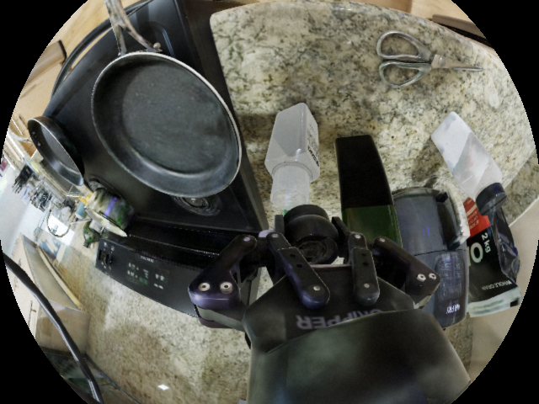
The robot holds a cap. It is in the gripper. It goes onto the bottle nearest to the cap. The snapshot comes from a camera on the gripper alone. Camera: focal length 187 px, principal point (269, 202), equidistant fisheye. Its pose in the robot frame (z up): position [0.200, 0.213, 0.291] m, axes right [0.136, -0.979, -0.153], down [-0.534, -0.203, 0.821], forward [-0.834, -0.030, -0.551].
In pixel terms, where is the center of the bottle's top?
(289, 200)
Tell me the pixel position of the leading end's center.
(305, 224)
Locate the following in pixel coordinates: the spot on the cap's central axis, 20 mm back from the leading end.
(308, 239)
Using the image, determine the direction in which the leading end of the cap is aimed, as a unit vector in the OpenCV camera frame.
[0.01, -0.54, 0.84]
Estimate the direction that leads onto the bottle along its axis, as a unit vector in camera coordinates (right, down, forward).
[0.15, -0.82, 0.55]
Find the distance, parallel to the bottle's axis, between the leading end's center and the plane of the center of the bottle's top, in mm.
29.2 mm
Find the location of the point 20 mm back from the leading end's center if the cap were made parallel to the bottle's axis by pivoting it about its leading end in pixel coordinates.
(303, 243)
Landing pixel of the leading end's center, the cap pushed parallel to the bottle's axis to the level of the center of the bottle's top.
(306, 199)
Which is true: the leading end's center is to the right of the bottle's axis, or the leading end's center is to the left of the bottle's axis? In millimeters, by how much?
18.2 mm right
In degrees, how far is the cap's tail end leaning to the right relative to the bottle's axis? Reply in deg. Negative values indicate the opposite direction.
+9.1
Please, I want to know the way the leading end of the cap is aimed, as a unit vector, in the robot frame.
[-0.41, 0.07, -0.91]
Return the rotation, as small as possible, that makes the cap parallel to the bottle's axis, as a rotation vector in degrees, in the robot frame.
[-4, -24, 0]
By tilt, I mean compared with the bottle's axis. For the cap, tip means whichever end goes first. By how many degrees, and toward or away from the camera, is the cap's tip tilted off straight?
22.9 degrees, away from the camera.
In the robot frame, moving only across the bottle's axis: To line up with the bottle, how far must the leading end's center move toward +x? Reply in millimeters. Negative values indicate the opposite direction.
-7.4
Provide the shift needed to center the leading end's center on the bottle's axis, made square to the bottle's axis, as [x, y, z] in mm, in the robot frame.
[-7.4, 17.1, 0.0]
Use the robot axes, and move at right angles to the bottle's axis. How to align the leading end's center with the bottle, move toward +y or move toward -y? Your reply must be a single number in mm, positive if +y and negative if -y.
+17.1
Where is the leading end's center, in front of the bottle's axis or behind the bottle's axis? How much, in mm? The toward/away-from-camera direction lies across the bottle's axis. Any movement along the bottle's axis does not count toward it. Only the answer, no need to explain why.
3.5 mm in front
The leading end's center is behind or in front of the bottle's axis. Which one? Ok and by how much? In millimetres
3.5 mm in front
